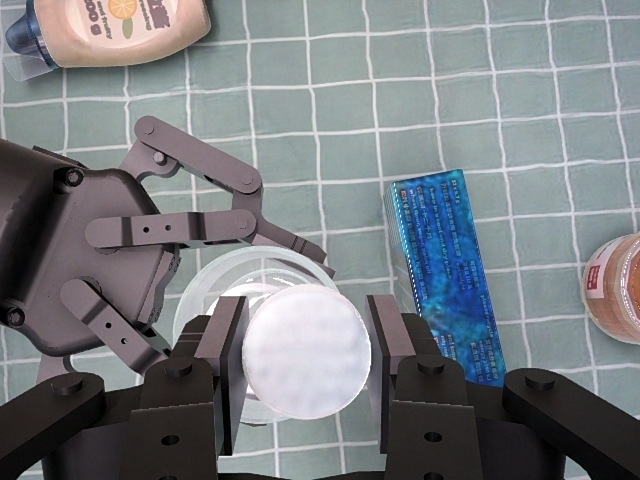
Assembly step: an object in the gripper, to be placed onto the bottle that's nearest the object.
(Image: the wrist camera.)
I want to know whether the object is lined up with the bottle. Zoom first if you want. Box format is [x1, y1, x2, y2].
[180, 120, 540, 480]
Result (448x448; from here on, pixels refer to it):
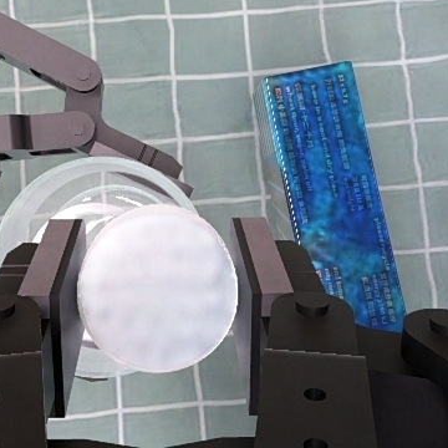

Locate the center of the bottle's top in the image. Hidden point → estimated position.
(89, 273)

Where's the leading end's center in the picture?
(157, 278)

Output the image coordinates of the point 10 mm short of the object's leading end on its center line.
(157, 290)

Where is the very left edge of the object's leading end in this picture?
(81, 278)

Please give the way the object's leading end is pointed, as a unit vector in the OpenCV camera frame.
[-0.02, -0.06, 1.00]

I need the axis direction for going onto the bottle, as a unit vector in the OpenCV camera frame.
[-0.03, 0.11, 0.99]

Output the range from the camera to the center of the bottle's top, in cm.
16.8 cm

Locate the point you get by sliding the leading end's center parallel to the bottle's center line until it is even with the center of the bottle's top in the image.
(157, 277)

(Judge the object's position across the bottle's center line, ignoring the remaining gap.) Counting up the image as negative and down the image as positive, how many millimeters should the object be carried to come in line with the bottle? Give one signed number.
-1 mm

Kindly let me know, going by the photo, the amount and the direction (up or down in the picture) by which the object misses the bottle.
Down, 1 mm

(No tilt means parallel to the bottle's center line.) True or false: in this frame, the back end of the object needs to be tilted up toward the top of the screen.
True

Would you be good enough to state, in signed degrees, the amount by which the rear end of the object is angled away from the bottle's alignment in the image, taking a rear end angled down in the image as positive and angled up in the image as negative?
+10°

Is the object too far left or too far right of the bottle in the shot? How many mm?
Right, 14 mm

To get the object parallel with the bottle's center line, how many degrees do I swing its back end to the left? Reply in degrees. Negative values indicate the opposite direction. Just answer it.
-1

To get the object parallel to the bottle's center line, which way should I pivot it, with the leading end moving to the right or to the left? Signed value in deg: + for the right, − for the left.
-1
